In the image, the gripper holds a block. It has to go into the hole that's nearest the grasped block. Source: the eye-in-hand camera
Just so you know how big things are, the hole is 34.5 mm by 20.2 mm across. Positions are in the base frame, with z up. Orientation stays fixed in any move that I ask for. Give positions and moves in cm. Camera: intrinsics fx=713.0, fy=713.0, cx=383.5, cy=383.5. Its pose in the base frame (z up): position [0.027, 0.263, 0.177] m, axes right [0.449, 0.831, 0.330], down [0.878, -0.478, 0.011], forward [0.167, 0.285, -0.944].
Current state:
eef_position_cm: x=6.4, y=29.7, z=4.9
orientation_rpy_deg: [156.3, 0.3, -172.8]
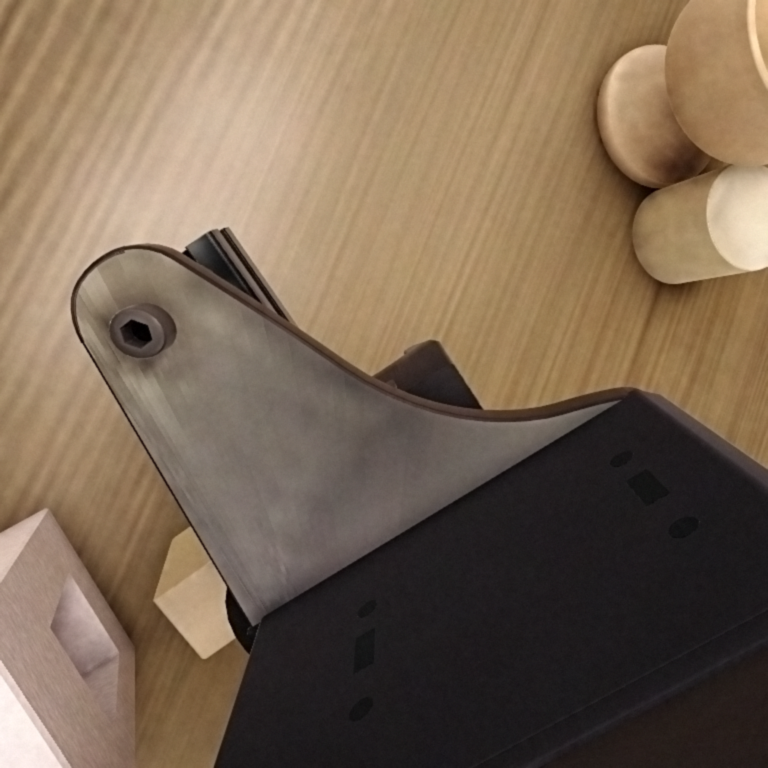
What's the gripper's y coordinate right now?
29.7
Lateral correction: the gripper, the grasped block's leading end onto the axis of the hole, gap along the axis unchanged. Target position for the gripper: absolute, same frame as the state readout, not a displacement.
x=6.1, y=29.7, z=5.1
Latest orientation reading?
[156.3, 0.3, -172.8]
